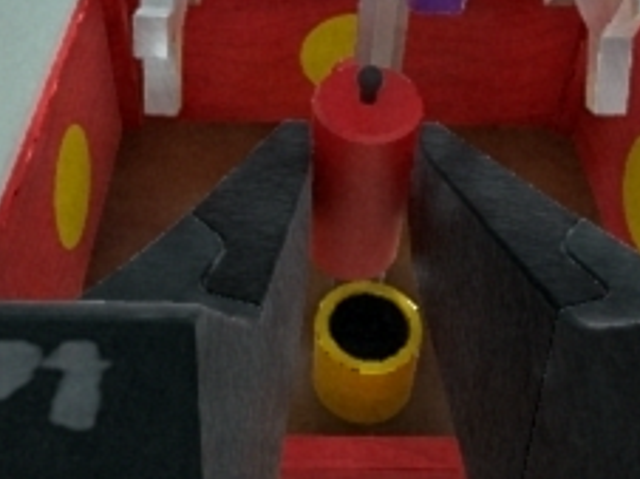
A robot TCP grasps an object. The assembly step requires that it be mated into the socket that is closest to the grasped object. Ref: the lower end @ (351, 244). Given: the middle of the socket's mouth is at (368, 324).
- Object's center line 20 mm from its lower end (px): (361, 160)
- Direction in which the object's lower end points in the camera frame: [-0.02, 0.71, 0.71]
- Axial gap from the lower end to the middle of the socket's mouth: 32.3 mm
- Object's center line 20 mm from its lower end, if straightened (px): (360, 151)
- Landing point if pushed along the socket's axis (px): (341, 359)
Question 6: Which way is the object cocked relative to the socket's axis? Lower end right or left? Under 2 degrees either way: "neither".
neither
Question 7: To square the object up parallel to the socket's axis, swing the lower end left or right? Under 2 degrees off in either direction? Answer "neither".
neither
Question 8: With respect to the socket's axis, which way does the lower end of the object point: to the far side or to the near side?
Far side
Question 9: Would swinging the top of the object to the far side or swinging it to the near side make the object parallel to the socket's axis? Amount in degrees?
5 degrees to the far side
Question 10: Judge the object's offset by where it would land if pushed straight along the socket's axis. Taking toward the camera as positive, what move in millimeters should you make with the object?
-8.0 mm
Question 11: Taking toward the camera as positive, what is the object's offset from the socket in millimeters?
8.0 mm
